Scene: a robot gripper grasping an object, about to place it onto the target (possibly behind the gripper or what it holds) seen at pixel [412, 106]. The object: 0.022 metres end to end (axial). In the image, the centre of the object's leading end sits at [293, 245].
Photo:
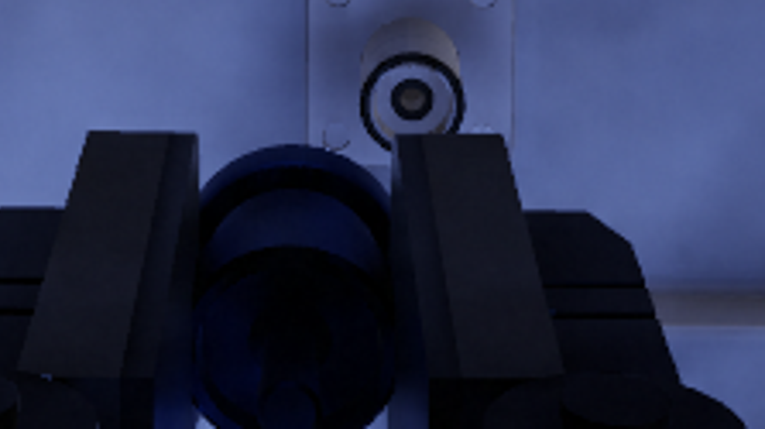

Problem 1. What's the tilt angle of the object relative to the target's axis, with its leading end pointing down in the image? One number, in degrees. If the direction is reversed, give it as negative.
-8
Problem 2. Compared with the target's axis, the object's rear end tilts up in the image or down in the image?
down
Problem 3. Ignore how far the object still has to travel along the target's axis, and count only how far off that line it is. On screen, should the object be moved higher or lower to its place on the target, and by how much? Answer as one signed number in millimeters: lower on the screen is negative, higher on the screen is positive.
+1.6 mm
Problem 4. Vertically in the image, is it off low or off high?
Low
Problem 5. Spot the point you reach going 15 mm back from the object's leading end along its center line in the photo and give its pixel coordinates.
[289, 351]
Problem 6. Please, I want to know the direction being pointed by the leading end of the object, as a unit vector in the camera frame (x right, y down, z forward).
[0.00, -0.21, 0.98]
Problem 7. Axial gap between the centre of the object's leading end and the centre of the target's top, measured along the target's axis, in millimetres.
Can't tell exactly when looking along the axis: about 30 to 51 mm. A side view would settle it.
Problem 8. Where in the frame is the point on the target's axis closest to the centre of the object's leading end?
[420, 222]
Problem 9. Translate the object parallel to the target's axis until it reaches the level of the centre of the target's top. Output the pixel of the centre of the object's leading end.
[307, 125]
